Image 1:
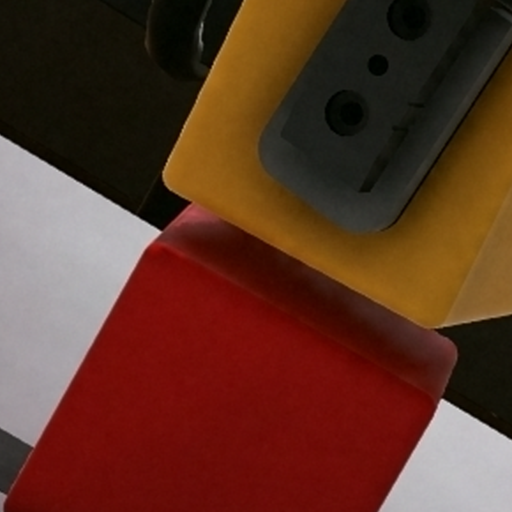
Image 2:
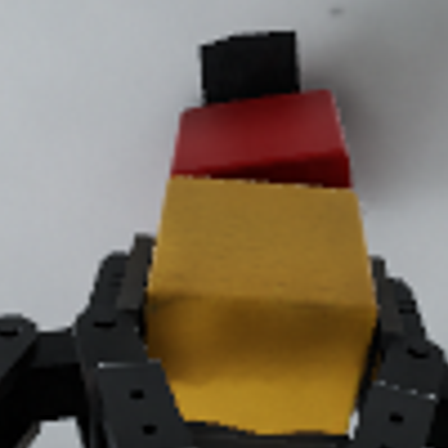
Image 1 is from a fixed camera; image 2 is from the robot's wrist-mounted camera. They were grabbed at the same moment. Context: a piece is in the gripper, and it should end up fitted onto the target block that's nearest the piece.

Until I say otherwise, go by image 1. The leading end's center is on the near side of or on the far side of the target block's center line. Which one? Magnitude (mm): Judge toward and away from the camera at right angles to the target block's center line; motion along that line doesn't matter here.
Far side, 4 mm
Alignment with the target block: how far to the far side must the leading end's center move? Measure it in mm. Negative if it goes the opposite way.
-4
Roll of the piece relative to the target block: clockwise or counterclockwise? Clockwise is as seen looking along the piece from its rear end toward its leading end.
Clockwise
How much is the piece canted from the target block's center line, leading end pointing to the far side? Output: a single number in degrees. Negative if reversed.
-1
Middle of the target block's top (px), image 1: (313, 293)
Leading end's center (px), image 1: (341, 253)
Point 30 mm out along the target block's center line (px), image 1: (413, 119)
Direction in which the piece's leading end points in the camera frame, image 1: [-0.43, 0.89, 0.16]
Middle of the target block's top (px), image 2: (270, 244)
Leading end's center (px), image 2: (255, 257)
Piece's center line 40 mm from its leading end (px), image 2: (253, 363)
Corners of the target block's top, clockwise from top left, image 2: (167, 177), (348, 152), (363, 305), (200, 324)
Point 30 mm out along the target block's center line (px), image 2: (272, 309)
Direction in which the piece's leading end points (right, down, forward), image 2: [0.10, -0.65, 0.76]
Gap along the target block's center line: 7 mm
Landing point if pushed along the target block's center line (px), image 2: (255, 244)
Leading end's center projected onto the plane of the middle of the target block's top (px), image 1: (319, 291)
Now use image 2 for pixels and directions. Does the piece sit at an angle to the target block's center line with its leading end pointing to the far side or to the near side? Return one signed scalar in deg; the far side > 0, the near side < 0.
-4
